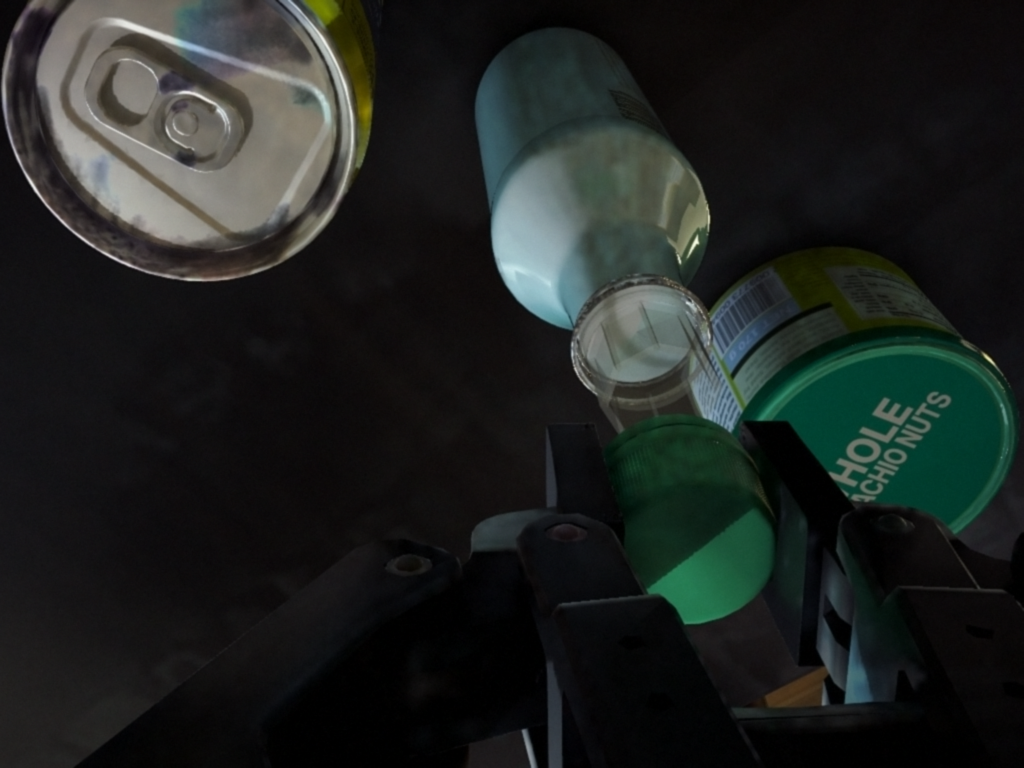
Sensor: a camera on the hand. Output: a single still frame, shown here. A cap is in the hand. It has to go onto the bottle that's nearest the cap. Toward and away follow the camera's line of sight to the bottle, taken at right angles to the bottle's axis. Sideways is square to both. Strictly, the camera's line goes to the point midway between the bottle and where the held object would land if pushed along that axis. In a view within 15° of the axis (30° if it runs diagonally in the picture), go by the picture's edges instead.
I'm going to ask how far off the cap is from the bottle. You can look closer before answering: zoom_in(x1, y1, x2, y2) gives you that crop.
zoom_in(460, 260, 810, 610)
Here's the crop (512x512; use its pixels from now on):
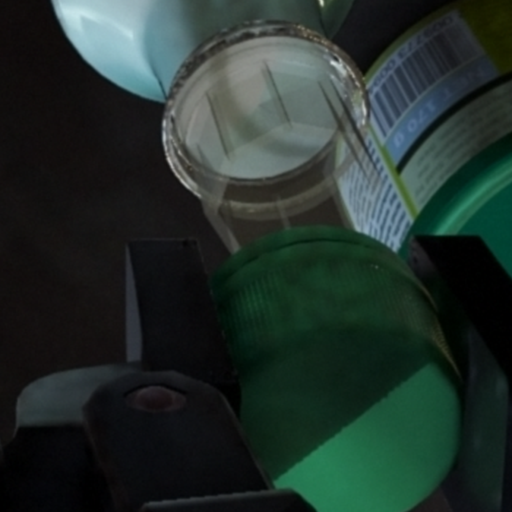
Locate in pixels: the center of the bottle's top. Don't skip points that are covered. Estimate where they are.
(294, 199)
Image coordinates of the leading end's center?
(308, 327)
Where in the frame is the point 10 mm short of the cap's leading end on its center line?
(324, 381)
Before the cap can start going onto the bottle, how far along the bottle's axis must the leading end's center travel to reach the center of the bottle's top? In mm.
21 mm
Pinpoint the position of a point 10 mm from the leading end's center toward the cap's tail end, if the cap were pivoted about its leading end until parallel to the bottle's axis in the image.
(328, 388)
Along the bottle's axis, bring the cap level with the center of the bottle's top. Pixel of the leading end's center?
(271, 221)
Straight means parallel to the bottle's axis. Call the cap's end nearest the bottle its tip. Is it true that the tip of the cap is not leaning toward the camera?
Yes
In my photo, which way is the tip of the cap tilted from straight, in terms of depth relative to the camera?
Away from the camera
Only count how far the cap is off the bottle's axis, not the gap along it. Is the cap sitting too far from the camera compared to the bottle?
Yes
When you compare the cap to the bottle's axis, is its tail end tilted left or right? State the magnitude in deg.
0.8° left
